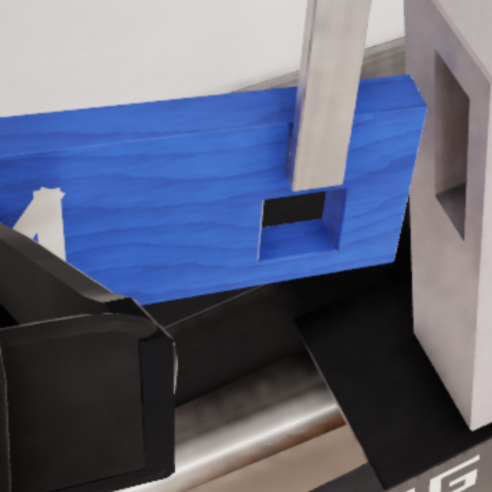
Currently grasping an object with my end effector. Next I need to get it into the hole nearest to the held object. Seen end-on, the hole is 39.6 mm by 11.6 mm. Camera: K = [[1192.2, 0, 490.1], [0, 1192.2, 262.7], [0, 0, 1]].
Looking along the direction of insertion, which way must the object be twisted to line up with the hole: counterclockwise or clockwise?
clockwise
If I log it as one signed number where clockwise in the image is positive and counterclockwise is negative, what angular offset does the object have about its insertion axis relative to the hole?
-5°
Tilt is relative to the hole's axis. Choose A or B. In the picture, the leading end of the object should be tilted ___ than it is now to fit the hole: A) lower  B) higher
B
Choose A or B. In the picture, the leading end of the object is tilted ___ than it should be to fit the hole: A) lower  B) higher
A
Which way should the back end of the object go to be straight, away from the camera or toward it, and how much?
Away from the camera, 6 degrees.
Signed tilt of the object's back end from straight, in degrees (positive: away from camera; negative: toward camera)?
-6°
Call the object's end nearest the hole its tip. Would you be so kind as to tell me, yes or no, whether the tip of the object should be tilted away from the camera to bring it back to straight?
No
